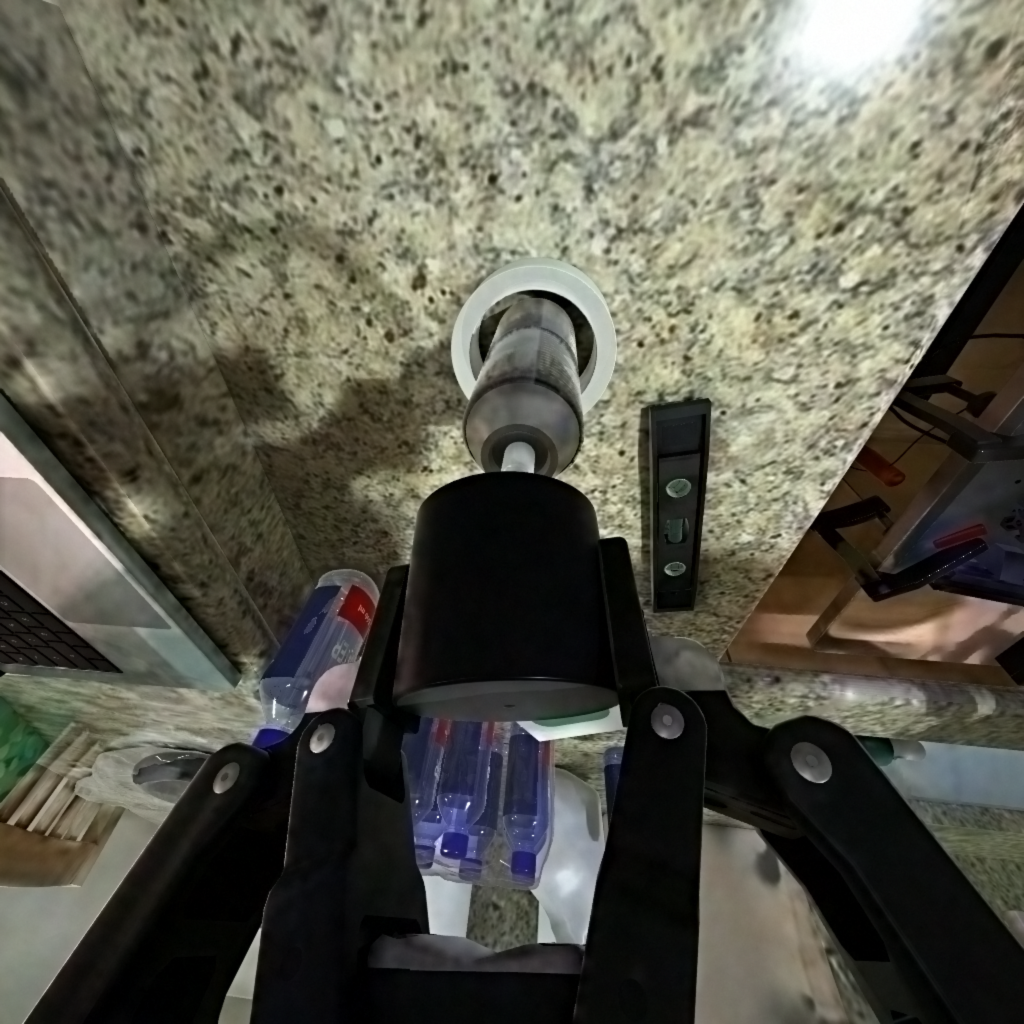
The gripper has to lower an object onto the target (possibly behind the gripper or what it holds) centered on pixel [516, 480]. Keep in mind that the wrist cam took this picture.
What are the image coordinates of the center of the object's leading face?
[506, 528]
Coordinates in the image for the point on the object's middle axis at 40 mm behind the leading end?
[509, 672]
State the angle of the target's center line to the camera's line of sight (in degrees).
35.6°
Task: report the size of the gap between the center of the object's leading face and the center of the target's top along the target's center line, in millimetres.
32.1 mm
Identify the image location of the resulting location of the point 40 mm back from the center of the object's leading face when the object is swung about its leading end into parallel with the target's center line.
[488, 653]
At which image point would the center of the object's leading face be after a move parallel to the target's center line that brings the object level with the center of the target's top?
[515, 466]
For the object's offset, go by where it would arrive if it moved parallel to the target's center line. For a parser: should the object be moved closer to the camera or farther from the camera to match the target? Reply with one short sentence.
It should be moved farther from the camera.
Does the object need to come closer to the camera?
No.
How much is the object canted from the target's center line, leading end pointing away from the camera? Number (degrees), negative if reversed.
-14.7
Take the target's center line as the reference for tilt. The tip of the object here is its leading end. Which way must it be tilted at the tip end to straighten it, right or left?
right
